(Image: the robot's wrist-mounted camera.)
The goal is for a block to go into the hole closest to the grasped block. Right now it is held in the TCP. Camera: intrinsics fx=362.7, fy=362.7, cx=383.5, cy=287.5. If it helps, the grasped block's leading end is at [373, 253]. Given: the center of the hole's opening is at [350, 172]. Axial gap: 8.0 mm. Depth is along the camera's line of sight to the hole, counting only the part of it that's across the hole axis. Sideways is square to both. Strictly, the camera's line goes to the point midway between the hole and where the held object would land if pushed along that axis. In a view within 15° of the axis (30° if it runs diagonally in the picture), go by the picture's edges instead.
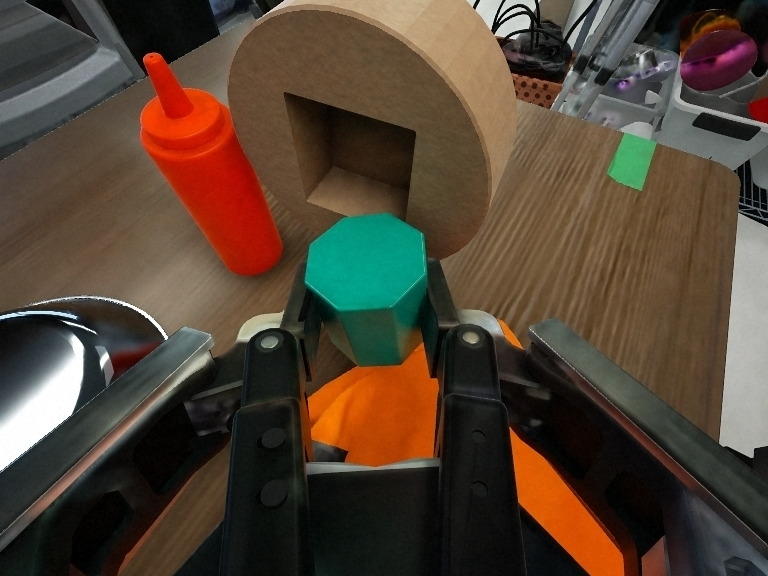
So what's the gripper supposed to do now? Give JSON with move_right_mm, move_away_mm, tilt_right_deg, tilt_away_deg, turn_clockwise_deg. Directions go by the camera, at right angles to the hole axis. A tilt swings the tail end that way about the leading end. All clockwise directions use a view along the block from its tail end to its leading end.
{"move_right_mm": -21.8, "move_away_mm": -21.0, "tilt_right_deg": -22, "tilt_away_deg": 15, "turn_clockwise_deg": 8}
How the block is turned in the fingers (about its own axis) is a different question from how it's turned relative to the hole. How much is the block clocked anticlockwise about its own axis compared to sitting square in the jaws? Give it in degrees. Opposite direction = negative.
6.7
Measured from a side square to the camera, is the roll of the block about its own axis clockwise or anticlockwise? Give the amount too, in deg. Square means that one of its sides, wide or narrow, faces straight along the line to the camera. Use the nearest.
5.8° anticlockwise
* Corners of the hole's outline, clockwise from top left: [282, 91], [416, 131], [403, 236], [306, 201]
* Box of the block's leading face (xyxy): [339, 211, 400, 285]
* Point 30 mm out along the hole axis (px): [304, 236]
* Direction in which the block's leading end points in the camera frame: [-0.04, -0.81, 0.58]
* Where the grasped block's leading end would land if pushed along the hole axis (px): [381, 238]
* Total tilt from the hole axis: 26.6°
